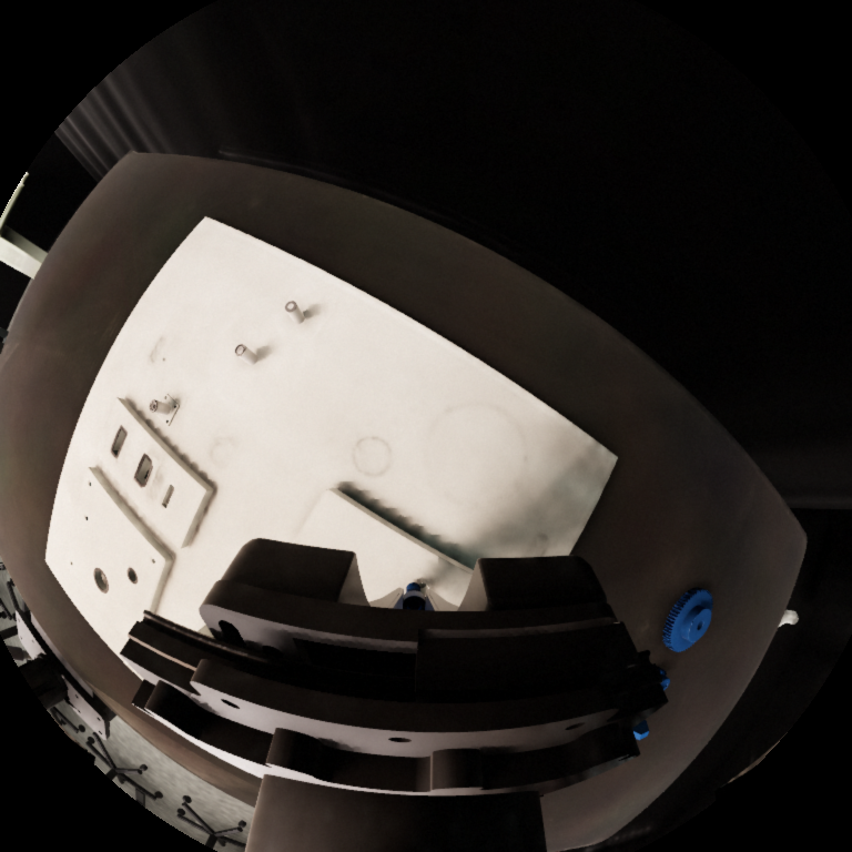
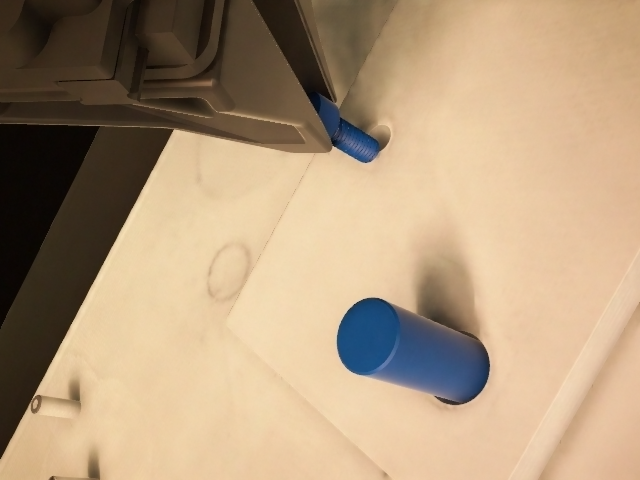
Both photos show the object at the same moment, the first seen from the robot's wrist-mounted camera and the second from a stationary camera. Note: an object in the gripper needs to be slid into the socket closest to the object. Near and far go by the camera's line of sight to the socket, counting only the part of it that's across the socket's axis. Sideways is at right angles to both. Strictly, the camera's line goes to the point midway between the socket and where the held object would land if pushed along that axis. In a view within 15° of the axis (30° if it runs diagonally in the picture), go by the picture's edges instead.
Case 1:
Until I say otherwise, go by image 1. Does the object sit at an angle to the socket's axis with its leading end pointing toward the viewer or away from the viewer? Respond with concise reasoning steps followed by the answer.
Leading end at (413,588)
20 mm back along its center line: (413,601)
If it were straight, that would be at (414,603)
The difference has a component of 1.5 px toward the viewer
At about 1.76 px/mm, that's 1.5 / 1.76 = 0.9 mm
Its rear end leans asin(0.9 / 20) = 3° that way, so its leading end points away from the viewer
=> Away

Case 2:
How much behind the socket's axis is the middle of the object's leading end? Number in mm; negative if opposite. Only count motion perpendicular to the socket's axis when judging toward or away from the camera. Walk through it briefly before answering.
Image 1: leading end at (413,588), socket at (421,590)
Image 2: leading end at (368,151), socket at (377,138)
Let g be the gap along the axis, d the offset away from image 1's camera, and s the offset to the right in image 1
s ≈ -4.2 mm
In image 1 it looks -1.6 mm out along the axis: 0.38 g + 0.92 d + 0.03 s = -1.6
In image 2 it looks 0.0 mm out along the axis: 0.72 g - 0.46 d + 0.53 s = 0.0
Solving: g = 1.6 mm, d = -2.3 mm
=> -2.3

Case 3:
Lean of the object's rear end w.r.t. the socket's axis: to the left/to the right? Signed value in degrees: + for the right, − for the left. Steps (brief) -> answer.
Leading end at (413,588)
20 mm back along its center line: (413,601)
If it were straight, that would be at (414,603)
The difference has a component of 0.7 px to the left
At about 2.02 px/mm, that's 0.7 / 2.02 = 0.3 mm
Its rear end leans asin(0.3 / 20) = 1° that way, so its leading end points to the right
=> -1

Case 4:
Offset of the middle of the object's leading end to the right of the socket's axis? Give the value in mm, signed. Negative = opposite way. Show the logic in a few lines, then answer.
Leading end at (413,588), socket at (421,590)
Gap along the axis ≈ 1.6 mm
Pushed straight in, it lands at (413,587)
Its miss has a component of 7.5 px to the left
Scale that way ≈ 1.79 px/mm
Offset = 7.5 / 1.79 = 4.2 mm
=> -4.2
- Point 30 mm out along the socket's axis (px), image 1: (425,613)
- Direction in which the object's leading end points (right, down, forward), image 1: [-0.05, 0.15, 0.99]
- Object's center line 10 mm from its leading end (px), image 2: (346,137)
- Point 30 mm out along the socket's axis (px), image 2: (312,90)
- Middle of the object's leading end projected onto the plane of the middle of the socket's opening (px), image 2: (372,153)
